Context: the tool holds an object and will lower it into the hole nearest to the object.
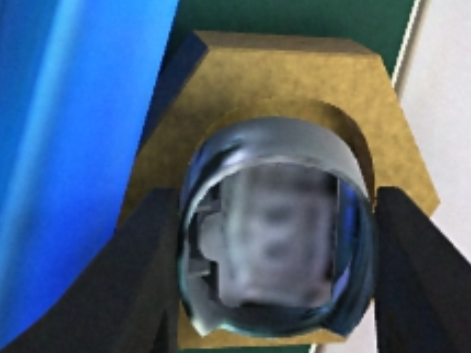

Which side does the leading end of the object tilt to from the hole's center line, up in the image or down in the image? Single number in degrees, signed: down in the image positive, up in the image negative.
-5
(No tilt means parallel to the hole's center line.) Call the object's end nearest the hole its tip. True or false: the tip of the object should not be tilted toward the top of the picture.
True
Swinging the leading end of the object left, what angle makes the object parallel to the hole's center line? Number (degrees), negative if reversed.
12
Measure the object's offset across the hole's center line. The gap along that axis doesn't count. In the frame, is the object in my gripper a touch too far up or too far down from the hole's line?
up
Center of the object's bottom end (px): (272, 212)
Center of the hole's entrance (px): (280, 202)
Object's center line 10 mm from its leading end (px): (276, 250)
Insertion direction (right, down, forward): [-0.25, -0.14, 0.96]
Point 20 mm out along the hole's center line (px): (323, 260)
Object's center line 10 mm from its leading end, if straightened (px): (293, 243)
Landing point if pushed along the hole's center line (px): (251, 182)
